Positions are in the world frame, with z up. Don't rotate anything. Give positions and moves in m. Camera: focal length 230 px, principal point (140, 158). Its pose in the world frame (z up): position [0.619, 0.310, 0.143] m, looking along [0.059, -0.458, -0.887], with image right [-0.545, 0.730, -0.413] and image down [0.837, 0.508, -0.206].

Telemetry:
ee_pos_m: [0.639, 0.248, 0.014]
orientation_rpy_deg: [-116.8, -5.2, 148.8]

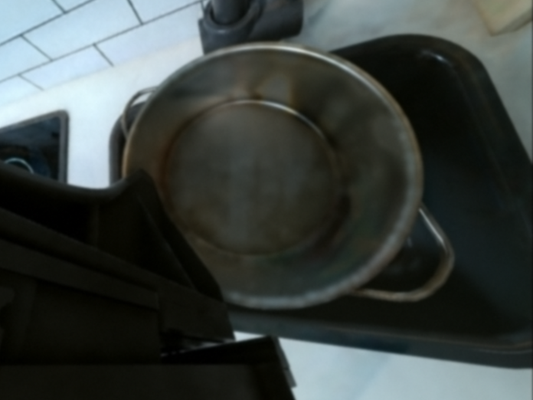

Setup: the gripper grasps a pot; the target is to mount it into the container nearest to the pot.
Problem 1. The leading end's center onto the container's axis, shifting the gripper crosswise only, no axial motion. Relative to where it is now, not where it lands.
[-0.001, 0.013, 0.000]

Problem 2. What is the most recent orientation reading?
[-116.8, -5.2, 148.8]

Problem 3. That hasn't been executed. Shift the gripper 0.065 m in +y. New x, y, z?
[0.639, 0.313, 0.014]
